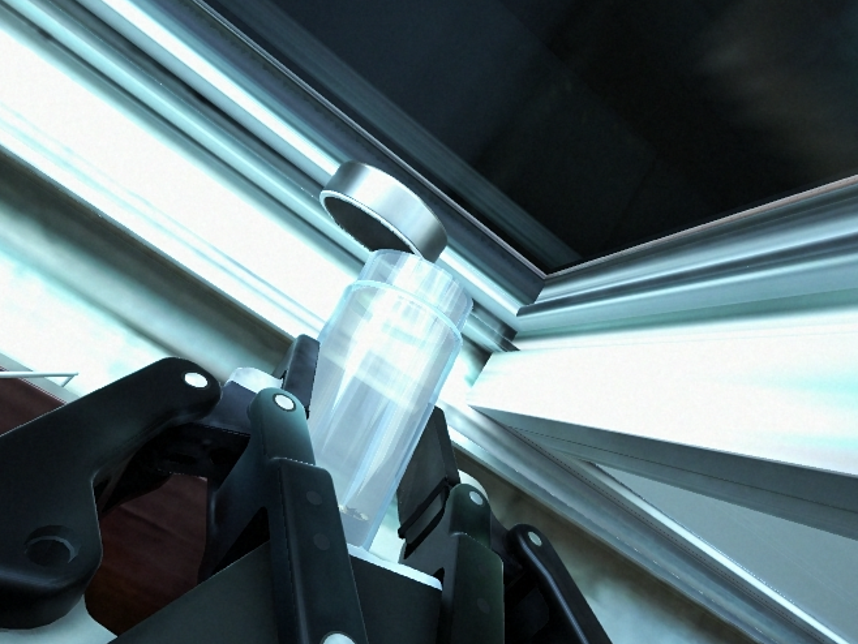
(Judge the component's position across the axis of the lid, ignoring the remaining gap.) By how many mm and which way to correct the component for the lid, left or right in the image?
21.8 mm left

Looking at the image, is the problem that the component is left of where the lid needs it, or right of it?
It's right of it.

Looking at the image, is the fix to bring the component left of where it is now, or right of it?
The fix is to bring it left.

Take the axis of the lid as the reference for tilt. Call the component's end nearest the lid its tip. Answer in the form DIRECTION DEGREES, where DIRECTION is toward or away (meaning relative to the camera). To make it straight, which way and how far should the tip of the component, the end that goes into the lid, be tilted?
toward 11

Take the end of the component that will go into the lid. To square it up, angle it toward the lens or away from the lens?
Toward the lens

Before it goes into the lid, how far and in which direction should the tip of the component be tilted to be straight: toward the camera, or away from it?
11° toward the camera

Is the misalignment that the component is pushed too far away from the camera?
No

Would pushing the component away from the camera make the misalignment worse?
No

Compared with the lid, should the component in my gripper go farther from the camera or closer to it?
It should go farther from the camera.

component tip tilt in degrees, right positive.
-7

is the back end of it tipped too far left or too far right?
right
